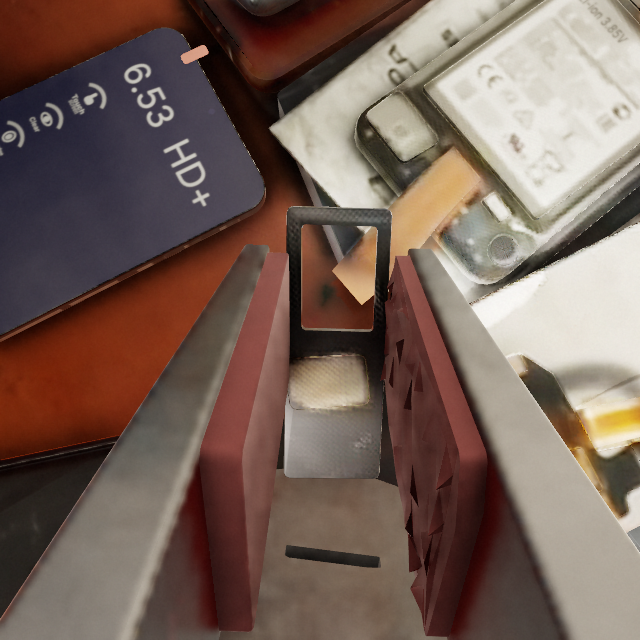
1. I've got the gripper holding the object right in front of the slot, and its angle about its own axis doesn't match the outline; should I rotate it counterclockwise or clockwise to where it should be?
Rotate it 2° counterclockwise.
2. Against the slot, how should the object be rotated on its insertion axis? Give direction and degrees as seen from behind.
Anticlockwise 2°
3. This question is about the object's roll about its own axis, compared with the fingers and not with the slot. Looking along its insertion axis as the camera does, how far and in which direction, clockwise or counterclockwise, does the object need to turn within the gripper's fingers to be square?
It needs to turn 2° counterclockwise in the fingers.
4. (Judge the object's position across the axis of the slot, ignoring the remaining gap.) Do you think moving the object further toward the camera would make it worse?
Yes
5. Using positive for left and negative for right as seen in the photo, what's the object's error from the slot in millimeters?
+2.3 mm
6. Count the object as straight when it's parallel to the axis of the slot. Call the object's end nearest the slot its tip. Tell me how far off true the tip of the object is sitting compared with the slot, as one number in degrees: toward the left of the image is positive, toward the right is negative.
-6°
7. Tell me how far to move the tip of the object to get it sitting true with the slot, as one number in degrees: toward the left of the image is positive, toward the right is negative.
6°
